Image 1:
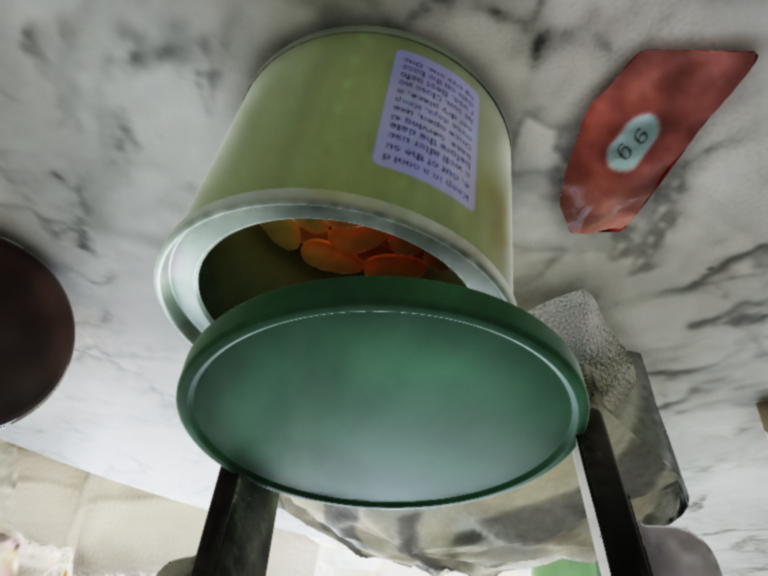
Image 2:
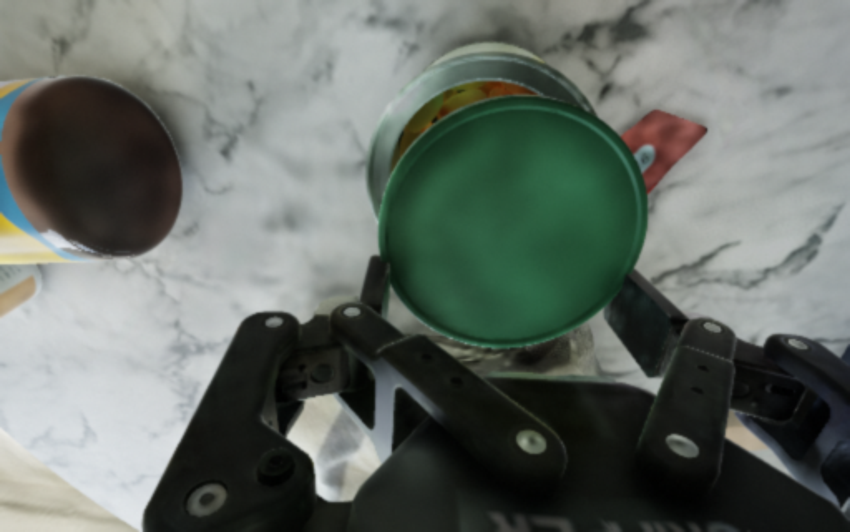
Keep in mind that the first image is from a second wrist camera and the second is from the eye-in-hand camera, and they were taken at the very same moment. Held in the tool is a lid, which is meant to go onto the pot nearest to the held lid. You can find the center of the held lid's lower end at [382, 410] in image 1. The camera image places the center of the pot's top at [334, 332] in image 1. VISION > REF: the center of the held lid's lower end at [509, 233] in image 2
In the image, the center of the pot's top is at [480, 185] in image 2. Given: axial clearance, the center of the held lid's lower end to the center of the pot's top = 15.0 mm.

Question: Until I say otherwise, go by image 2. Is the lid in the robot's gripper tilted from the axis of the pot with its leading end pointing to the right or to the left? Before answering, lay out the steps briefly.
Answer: Leading end at [509, 233]
10 mm back along its center line: [515, 245]
If it were straight, that would be at [510, 247]
The difference has a component of 4.6 px to the right
At about 3.17 px/mm, that's 4.6 / 3.17 = 1.5 mm
Its back end leans asin(1.5 / 10) = 9° that way, so its leading end points to the left
Answer: Left

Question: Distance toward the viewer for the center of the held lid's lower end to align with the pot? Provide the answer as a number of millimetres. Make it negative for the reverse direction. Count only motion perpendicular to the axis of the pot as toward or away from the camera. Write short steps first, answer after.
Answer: Image 2: leading end at [509, 233], pot at [480, 185]
Image 1: leading end at [382, 410], pot at [334, 332]
Let g be the gap along the axis, d the offset away from image 2's camera, and s the offset to the right in image 2
s ≈ 8.7 mm
In image 2 it looks 16.4 mm out along the axis: 0.35 g + 0.93 d - 0.07 s = 16.4
In image 1 it looks 15.1 mm out along the axis: 0.86 g + 0.4 d - 0.32 s = 15.1
Solving: g = 14.9 mm, d = 12.7 mm
Answer: 12.7

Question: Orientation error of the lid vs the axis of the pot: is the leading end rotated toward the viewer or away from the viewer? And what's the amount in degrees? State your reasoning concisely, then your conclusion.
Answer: Leading end at [509, 233]
10 mm back along its center line: [515, 245]
If it were straight, that would be at [510, 247]
The difference has a component of 1.4 px toward the viewer
At about 2.73 px/mm, that's 1.4 / 2.73 = 0.5 mm
Its back end leans asin(0.5 / 10) = 3° that way, so its leading end points away from the viewer
Answer: Away, 3 degrees

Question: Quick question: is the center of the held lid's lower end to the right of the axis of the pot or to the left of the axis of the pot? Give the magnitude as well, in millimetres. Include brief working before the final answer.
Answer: Leading end at [509, 233], pot at [480, 185]
Gap along the axis ≈ 15.0 mm
Pushed straight on, it lands at [506, 215]
Its miss has a component of 24.1 px to the right
Scale that way ≈ 2.77 px/mm
Offset = 24.1 / 2.77 = 8.7 mm
Answer: Right, 8.7 mm

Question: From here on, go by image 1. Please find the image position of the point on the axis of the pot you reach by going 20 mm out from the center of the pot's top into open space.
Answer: [317, 410]

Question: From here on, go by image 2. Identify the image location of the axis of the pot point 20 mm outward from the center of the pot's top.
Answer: [480, 207]

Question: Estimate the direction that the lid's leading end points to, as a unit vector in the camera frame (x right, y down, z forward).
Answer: [-0.02, -0.46, 0.89]

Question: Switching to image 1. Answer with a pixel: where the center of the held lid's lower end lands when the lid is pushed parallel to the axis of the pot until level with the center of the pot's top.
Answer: [390, 353]
